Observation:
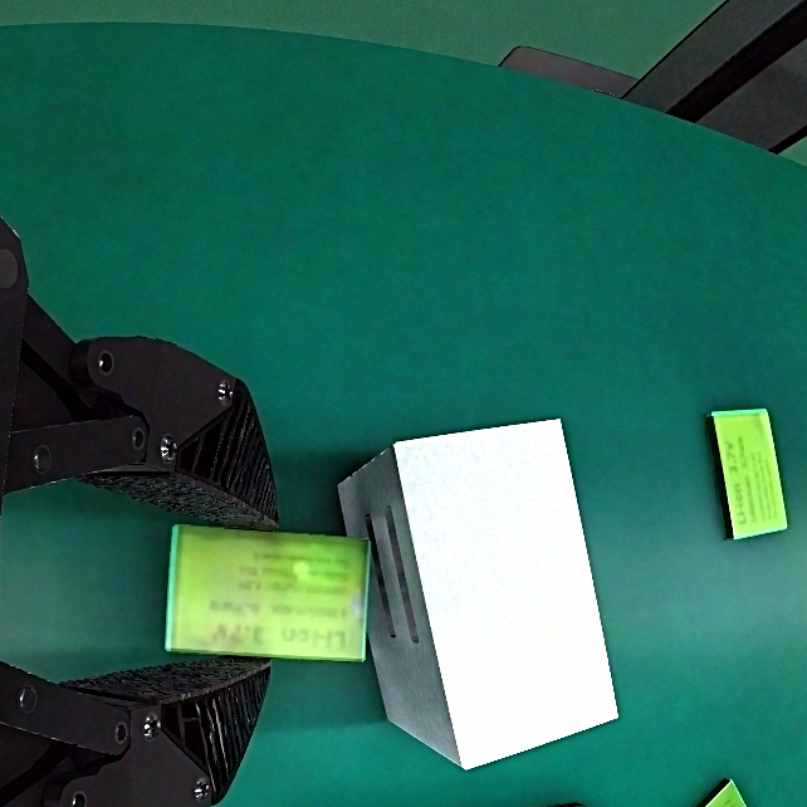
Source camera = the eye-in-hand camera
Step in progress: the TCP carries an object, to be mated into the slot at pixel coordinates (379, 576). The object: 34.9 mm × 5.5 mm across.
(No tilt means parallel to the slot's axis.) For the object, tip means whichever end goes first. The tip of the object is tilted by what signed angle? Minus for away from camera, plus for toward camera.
+4.8°

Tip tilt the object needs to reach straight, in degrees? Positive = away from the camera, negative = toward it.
+4.8°

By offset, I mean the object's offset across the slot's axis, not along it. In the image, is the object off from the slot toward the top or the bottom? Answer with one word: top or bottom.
bottom

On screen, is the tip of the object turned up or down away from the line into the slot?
down

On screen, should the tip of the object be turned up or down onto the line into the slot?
up

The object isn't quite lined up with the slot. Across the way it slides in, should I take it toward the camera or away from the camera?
away

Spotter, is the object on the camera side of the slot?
Yes

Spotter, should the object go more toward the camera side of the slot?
No
